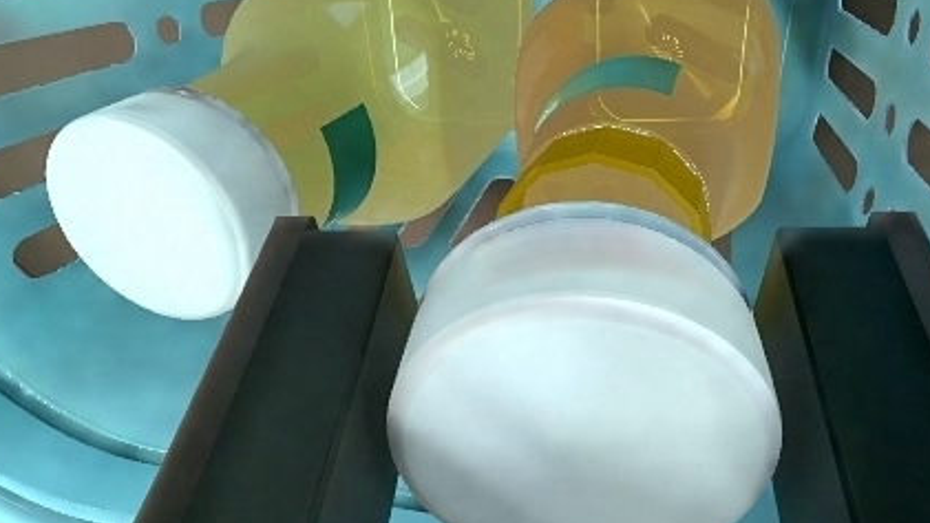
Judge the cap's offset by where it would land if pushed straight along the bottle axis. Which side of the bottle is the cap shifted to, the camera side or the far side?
The camera side, 2 mm.

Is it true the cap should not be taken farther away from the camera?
No

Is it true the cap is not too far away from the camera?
Yes

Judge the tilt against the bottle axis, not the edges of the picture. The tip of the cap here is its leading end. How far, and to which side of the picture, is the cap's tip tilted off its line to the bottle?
10° to the left

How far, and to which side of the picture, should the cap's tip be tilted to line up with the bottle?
10° to the right

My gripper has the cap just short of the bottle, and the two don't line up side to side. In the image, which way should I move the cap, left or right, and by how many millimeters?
Left, 2 mm

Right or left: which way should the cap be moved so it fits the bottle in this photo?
left

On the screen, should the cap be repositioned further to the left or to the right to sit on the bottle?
It should be repositioned further to the left.
